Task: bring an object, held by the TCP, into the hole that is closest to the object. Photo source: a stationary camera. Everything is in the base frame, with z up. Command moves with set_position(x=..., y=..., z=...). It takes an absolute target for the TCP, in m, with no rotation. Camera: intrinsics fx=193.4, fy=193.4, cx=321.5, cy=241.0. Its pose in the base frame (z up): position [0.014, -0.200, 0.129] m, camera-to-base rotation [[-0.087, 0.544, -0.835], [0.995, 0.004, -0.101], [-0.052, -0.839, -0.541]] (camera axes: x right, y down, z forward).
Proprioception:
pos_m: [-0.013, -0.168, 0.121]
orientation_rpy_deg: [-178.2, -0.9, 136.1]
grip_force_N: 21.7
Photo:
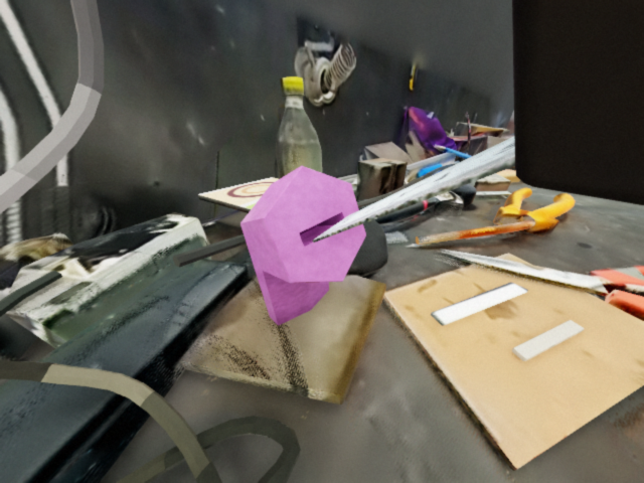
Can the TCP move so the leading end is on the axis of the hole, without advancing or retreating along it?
set_position(x=-0.016, y=-0.164, z=0.120)
